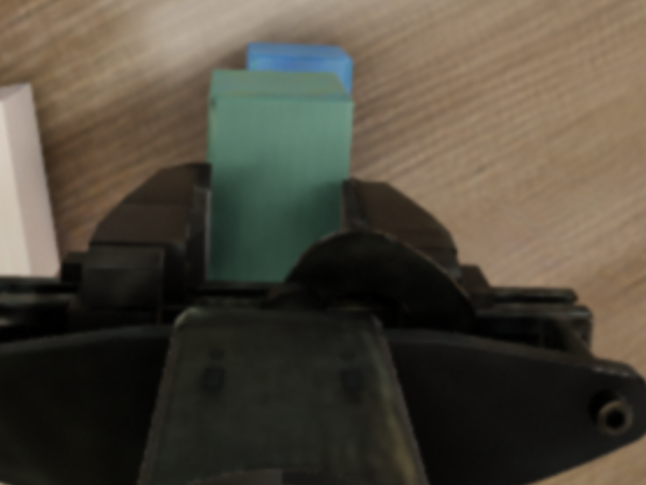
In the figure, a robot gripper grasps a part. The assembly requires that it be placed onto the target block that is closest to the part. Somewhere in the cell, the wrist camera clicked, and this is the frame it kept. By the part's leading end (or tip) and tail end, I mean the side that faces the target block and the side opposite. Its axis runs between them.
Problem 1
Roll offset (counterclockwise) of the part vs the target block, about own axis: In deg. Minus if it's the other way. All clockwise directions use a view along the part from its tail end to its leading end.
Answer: 0
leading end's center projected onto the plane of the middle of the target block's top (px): (267, 161)
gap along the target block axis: 28.0 mm
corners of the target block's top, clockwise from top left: (249, 53), (353, 58), (339, 267), (238, 264)
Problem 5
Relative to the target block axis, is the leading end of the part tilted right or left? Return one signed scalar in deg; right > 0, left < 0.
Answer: 0
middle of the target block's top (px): (295, 162)
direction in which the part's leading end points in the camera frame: [-0.09, -0.16, 0.98]
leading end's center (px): (269, 192)
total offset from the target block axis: 7.7 mm
